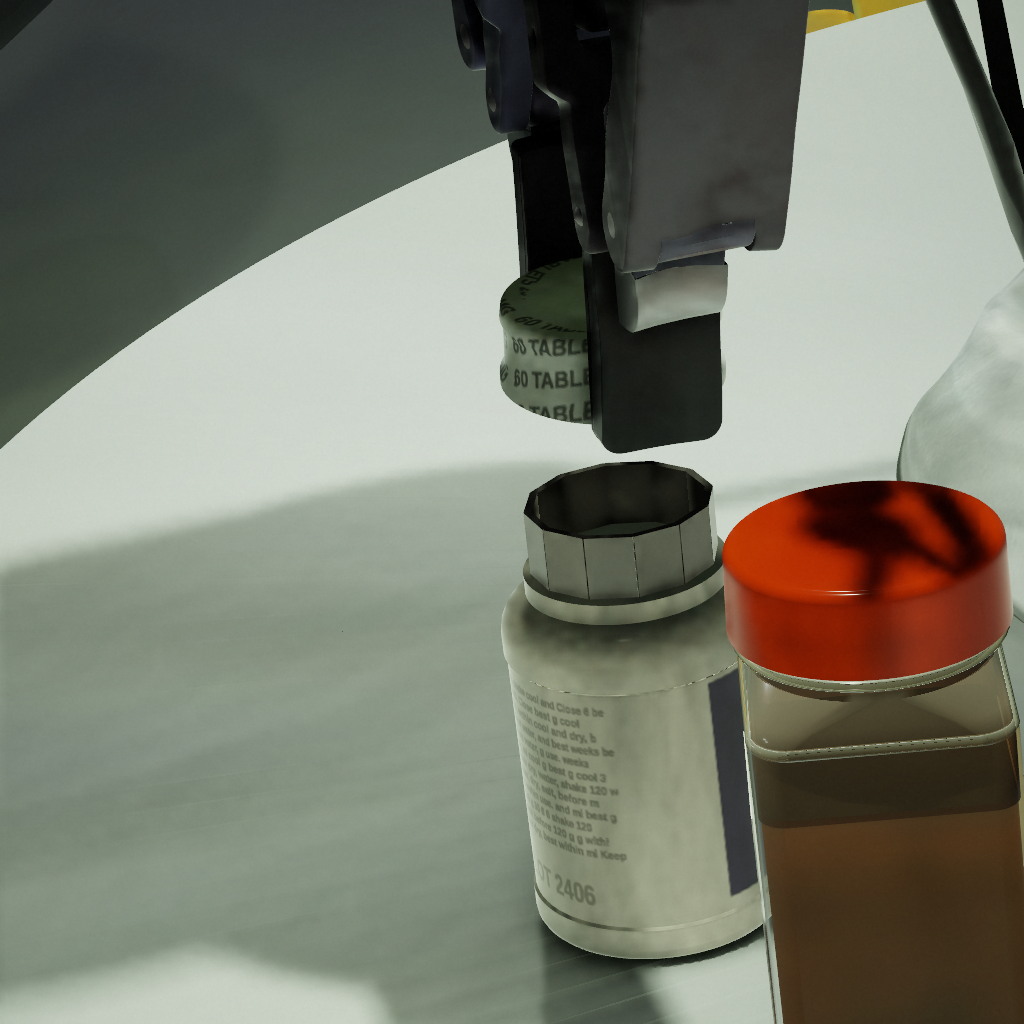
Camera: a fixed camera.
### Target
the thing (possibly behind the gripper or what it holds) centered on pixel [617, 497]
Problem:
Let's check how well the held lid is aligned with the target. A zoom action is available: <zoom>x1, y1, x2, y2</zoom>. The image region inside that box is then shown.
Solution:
<zoom>460, 260, 880, 680</zoom>
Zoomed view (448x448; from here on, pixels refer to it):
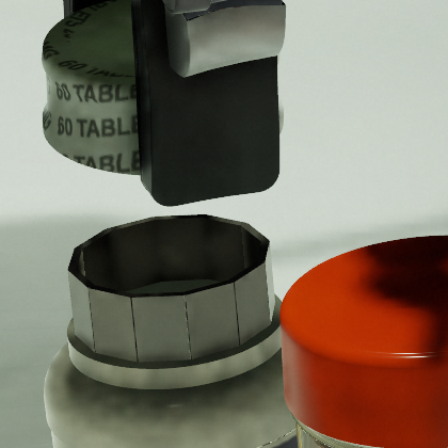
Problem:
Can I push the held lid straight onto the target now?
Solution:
Not yet. Swing the held lid's back end 4° to the left and 3° further from the camera, pivoting on its bottom. Shift the held lid 2 mm to the left and 2 mm nearer to the camera. Then guide it straight on.
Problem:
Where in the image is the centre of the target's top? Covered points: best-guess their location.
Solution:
[168, 253]
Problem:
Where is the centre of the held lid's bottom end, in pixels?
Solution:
[163, 123]
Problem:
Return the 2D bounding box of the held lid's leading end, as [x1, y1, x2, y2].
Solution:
[42, 73, 283, 175]
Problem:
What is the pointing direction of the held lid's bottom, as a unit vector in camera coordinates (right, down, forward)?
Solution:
[0.04, 0.89, 0.46]
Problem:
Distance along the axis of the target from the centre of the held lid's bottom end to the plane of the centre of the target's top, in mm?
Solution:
22 mm
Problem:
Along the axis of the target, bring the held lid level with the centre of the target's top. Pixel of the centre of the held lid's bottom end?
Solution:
[177, 248]
